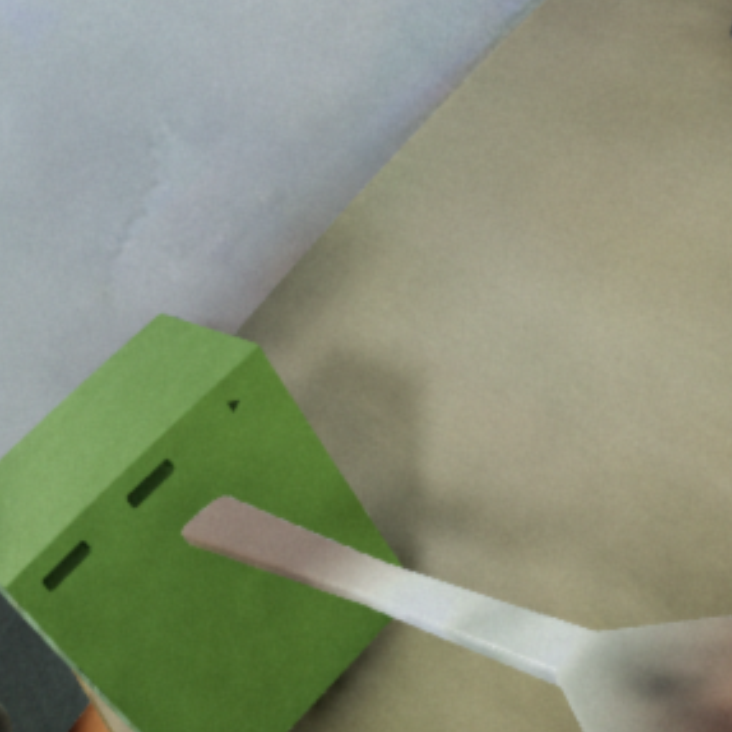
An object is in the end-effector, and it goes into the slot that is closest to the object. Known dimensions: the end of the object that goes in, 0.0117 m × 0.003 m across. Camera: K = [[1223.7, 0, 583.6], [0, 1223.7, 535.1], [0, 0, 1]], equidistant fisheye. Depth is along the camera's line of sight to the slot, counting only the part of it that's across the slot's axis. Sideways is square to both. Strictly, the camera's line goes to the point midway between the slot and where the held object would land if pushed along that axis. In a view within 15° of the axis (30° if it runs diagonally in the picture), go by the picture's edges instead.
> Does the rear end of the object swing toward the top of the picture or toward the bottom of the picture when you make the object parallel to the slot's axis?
Down

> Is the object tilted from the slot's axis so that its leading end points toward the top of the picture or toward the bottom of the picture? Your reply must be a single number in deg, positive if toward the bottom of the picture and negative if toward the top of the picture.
4

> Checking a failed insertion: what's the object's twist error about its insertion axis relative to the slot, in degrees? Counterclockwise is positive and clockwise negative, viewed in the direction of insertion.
-5°

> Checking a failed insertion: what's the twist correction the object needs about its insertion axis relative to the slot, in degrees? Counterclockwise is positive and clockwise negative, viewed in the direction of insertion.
5°

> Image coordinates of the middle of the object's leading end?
(202, 517)

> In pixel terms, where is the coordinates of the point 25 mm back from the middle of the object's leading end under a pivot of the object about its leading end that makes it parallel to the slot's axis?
(271, 557)

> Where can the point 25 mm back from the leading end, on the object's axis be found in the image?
(265, 541)

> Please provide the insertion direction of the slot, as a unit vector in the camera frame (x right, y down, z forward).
[-0.71, -0.28, 0.64]

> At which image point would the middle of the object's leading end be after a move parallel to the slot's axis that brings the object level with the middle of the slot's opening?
(137, 479)

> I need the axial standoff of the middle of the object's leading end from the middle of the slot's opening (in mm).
29

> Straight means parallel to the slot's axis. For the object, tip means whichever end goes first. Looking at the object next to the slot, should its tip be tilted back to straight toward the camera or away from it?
Its tip should be tilted back toward the camera.

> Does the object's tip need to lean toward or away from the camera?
It needs to lean toward the camera.

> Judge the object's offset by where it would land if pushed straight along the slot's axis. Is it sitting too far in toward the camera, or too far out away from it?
Too far in toward the camera

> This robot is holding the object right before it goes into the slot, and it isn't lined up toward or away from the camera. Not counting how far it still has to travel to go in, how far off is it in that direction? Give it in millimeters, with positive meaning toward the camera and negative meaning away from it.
+3 mm

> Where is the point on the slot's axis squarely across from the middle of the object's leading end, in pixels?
(216, 521)

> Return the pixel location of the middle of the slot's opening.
(150, 483)

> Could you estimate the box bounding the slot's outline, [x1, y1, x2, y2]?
[126, 459, 174, 507]
